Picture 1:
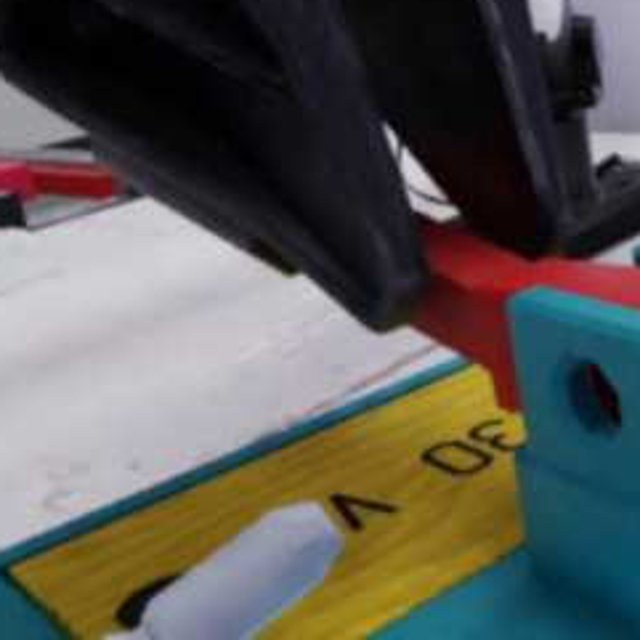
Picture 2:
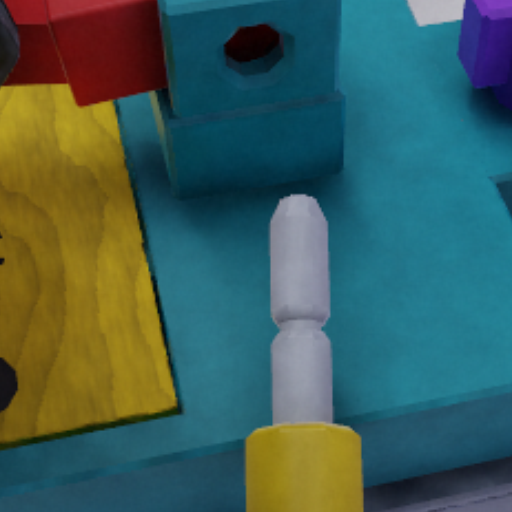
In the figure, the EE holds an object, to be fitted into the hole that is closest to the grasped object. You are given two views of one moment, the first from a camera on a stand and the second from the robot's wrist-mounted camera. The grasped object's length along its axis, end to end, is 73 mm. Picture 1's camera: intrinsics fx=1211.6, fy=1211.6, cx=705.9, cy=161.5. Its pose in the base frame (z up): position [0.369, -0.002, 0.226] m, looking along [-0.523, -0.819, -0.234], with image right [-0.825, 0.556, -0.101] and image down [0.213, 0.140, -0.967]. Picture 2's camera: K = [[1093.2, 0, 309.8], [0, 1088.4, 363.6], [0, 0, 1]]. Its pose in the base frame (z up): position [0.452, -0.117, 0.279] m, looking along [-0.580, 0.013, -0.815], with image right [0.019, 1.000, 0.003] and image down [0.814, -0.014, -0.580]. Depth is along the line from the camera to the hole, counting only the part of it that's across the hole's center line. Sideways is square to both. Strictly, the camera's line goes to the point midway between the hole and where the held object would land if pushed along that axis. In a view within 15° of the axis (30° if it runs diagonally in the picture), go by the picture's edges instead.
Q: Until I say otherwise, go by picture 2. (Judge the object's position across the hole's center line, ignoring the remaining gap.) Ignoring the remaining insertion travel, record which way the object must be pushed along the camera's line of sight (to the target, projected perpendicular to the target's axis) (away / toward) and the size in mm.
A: Away, 1 mm
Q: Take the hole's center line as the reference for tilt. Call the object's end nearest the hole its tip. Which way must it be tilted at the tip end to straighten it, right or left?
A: left
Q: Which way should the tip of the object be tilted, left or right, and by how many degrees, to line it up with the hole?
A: Left, 15 degrees
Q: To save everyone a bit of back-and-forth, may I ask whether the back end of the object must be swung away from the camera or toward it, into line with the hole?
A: Toward
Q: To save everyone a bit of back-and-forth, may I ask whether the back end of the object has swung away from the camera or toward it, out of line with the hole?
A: Away
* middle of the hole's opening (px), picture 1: (586, 403)
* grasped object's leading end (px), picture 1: (329, 519)
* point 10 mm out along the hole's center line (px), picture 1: (518, 436)
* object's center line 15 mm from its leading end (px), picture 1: (193, 624)
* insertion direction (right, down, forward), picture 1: [0.69, -0.24, 0.68]
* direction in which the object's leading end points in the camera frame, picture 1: [0.73, -0.54, 0.41]
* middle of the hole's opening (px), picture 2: (256, 55)
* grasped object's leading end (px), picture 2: (298, 200)
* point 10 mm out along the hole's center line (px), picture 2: (269, 97)
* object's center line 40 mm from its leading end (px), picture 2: (304, 482)
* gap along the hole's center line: 33 mm
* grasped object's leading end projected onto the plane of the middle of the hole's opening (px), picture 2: (252, 52)
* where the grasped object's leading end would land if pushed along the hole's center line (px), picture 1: (581, 395)
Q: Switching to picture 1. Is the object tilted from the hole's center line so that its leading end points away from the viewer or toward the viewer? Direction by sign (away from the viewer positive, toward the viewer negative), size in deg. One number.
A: -20
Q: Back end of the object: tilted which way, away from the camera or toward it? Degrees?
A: Away from the camera, 20°
